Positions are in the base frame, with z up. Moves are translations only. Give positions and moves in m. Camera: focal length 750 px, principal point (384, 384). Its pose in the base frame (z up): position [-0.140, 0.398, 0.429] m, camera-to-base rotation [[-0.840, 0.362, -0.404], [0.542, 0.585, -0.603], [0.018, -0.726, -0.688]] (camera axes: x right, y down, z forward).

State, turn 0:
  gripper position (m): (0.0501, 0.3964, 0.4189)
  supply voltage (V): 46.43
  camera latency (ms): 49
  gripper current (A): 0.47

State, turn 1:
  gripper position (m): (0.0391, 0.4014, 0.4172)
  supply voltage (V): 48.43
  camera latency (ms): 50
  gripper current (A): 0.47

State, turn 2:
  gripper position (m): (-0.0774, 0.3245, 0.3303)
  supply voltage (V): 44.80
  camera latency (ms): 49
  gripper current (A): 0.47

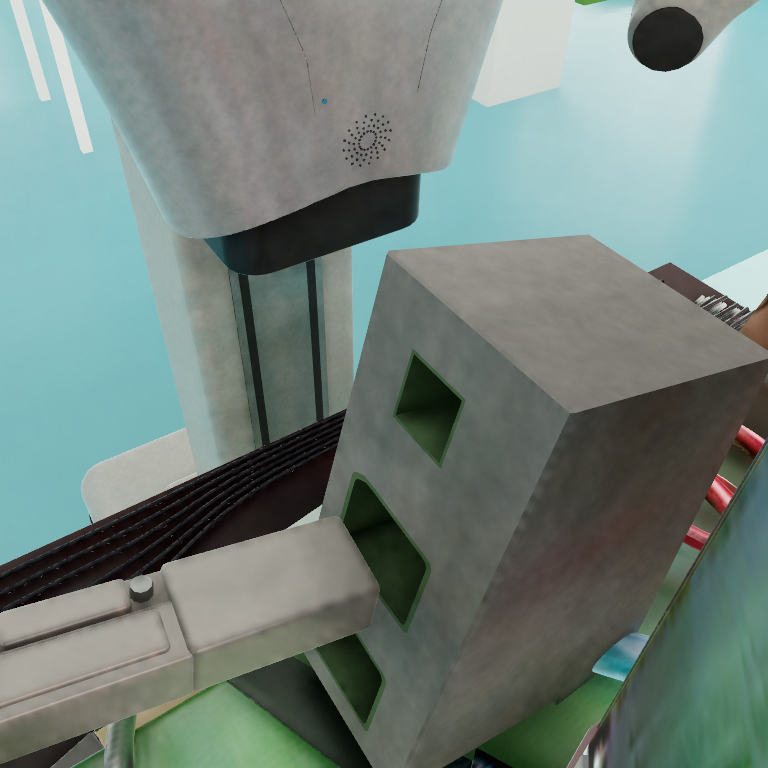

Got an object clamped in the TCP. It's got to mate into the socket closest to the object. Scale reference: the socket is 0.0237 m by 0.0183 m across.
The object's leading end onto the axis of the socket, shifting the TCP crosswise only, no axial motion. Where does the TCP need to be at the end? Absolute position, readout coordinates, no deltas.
(-0.0774, 0.3220, 0.3302)

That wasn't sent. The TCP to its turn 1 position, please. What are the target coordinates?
(0.0391, 0.4014, 0.4172)

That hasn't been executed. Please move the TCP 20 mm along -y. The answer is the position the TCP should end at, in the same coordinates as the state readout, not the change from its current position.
(-0.0774, 0.3045, 0.3303)

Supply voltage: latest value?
44.80 V
